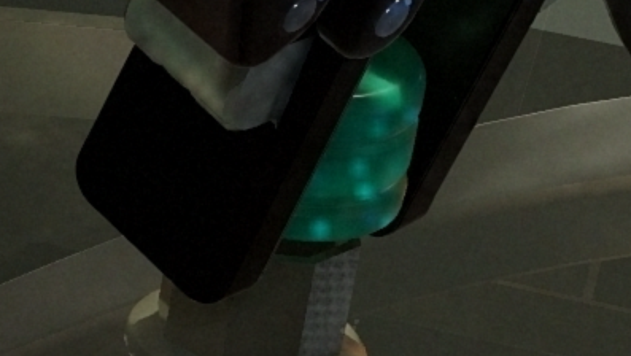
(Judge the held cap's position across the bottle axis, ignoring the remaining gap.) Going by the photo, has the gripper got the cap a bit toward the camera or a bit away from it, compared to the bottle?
A bit toward the camera, 3.3 mm.
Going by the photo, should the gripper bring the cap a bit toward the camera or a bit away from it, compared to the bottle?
A bit away from the camera, 3.3 mm.
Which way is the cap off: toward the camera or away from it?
Toward the camera, 3.3 mm.
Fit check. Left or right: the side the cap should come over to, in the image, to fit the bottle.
Left
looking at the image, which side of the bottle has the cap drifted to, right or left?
right
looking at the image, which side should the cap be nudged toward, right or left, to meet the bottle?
left
